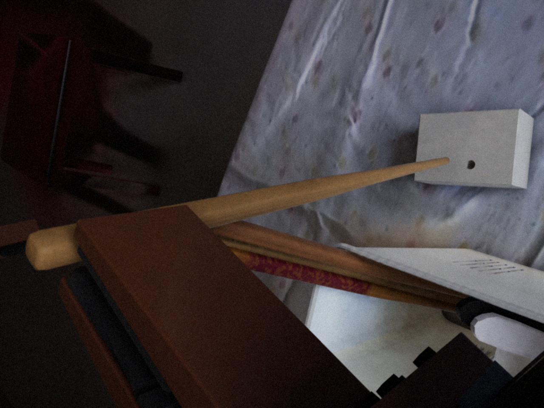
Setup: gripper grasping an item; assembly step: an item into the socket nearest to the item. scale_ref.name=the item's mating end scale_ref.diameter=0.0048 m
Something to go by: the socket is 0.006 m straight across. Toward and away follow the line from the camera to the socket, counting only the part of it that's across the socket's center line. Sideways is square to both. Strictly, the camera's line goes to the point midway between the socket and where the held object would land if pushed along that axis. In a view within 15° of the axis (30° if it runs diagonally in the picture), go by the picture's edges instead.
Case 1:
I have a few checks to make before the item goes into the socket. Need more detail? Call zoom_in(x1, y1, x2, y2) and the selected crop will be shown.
zoom_in(400, 110, 500, 210)
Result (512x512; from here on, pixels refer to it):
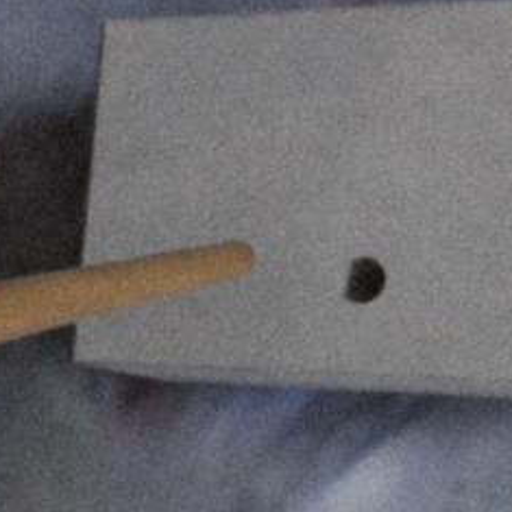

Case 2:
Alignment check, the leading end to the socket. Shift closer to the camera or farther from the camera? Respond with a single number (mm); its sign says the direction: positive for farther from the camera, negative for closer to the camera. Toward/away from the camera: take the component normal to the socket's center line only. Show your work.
Leading end at x=240, y=258, socket at x=361, y=280
Gap along the axis ≈ 32.8 mm
Pushed straight in, it lands at x=339, y=288
Its miss has a component of 17.1 px farther from the camera
Scale that way ≈ 7.82 px/mm
Offset = 17.1 / 7.82 = 2.2 mm
So: -2.2

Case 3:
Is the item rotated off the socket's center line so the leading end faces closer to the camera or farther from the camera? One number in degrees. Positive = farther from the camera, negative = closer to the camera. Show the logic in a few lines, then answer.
Leading end at x=240, y=258
50 mm back along its center line: x=75, y=294
If it were straight, that would be at x=50, y=200
The difference has a component of 51.3 px closer to the camera
At about 9.04 px/mm, that's 51.3 / 9.04 = 5.7 mm
Its back end leans asin(5.7 / 50) = 7° that way, so its leading end points farther from the camera
So: +7

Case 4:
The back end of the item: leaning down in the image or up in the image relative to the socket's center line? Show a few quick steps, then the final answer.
Leading end at x=240, y=258
50 mm back along its center line: x=75, y=294
If it were straight, that would be at x=50, y=200
The difference has a component of 81.7 px down in the image
At about 9.96 px/mm, that's 81.7 / 9.96 = 8.2 mm
Its back end leans asin(8.2 / 50) = 9° that way, so its leading end points up in the image
So: down
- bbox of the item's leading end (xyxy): [221, 239, 259, 276]
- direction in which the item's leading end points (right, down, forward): [0.62, -0.15, 0.77]
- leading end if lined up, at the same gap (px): x=263, y=249
